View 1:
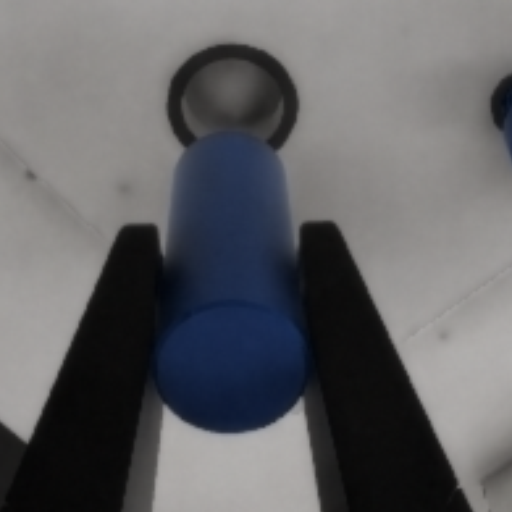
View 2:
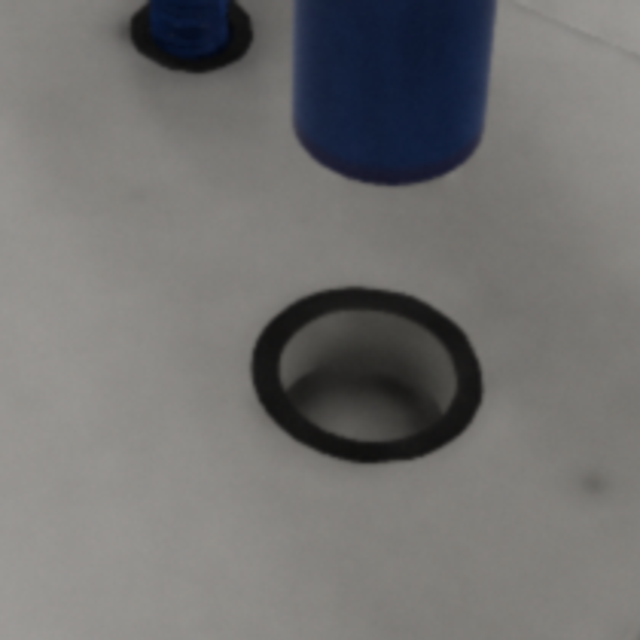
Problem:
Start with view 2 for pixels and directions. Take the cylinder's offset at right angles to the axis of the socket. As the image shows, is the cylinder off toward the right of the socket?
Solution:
No
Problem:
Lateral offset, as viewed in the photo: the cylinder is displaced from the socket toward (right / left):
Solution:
Left
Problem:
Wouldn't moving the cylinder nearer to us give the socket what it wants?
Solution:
No
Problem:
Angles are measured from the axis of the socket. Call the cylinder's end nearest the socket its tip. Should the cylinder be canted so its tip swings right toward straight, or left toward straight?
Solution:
Left
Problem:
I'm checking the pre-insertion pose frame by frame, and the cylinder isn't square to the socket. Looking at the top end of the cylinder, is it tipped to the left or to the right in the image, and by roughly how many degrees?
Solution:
To the left, about 4°
